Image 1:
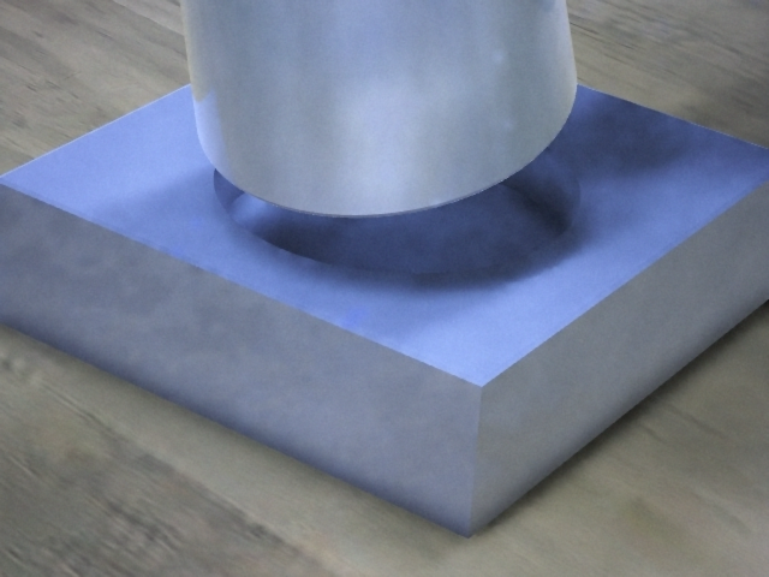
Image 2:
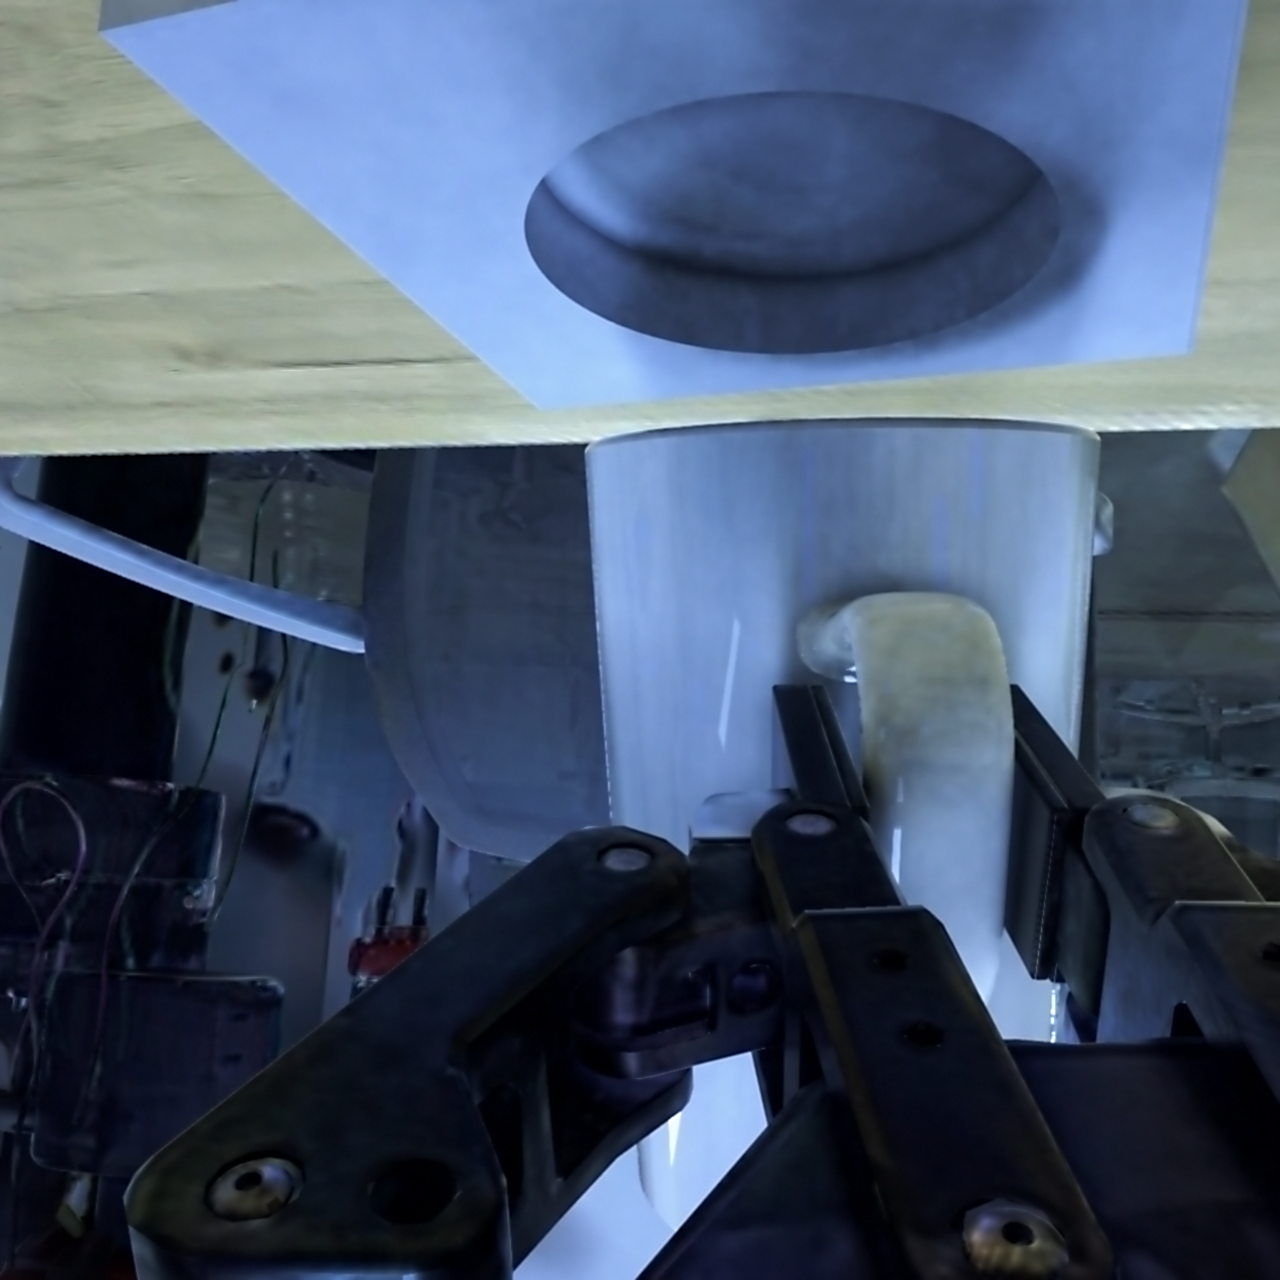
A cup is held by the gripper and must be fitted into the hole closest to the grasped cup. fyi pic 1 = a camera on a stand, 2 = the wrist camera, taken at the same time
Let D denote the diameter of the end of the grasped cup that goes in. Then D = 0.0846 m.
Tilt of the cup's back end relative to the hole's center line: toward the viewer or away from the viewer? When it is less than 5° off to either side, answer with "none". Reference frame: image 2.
away
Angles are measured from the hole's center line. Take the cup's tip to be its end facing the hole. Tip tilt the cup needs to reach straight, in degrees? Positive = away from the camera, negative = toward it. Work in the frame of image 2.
+14°
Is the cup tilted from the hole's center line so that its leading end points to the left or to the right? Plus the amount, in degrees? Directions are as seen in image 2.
1° left
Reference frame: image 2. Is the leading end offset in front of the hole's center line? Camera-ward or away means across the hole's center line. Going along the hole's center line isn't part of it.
no
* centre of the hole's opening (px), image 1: [397, 182]
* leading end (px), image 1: [386, 99]
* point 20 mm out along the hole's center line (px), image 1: [402, 104]
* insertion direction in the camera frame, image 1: [-0.06, 0.87, 0.50]
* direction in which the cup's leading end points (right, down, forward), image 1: [0.12, 0.76, 0.64]
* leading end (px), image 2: [835, 442]
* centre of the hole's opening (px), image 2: [786, 249]
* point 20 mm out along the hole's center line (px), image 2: [783, 365]
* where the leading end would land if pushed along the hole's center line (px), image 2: [838, 285]
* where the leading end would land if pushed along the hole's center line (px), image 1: [379, 212]
